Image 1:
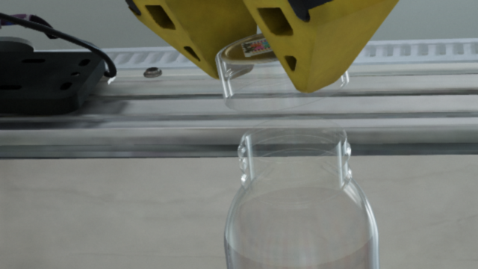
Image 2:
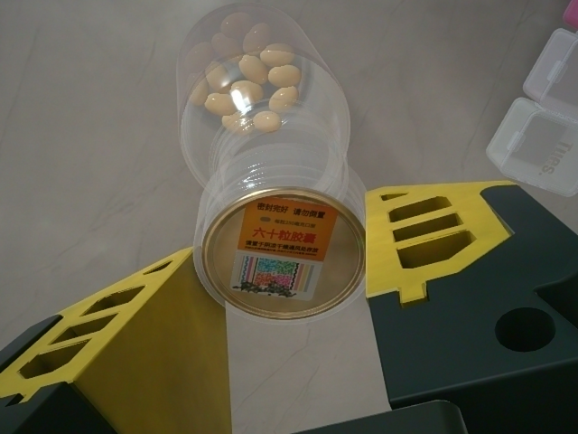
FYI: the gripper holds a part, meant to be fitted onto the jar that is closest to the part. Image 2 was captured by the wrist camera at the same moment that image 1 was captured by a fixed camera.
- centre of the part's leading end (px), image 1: (286, 89)
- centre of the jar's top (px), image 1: (293, 138)
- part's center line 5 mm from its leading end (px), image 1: (283, 74)
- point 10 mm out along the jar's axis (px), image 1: (290, 108)
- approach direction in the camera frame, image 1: [0.10, 0.90, 0.43]
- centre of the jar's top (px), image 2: (283, 185)
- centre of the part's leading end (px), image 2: (285, 218)
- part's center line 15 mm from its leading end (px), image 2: (285, 259)
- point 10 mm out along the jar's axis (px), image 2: (289, 204)
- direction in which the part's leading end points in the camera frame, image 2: [-0.02, -0.57, 0.82]
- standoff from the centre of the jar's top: 15.5 mm
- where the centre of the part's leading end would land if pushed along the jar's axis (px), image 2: (275, 186)
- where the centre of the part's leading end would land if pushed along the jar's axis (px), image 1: (290, 135)
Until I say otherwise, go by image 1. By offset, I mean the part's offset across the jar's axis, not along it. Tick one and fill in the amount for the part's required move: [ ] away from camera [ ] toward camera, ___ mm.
Toward camera, 1.9 mm
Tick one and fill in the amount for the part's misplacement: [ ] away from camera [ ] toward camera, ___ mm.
Away from camera, 1.9 mm
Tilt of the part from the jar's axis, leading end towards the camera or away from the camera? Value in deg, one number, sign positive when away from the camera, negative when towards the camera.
-7
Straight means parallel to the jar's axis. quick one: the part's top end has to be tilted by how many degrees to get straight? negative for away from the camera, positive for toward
+7°
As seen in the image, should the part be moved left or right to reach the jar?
Right
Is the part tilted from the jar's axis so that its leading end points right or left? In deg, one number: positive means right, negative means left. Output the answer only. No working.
7
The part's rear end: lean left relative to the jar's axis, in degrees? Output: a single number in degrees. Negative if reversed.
7
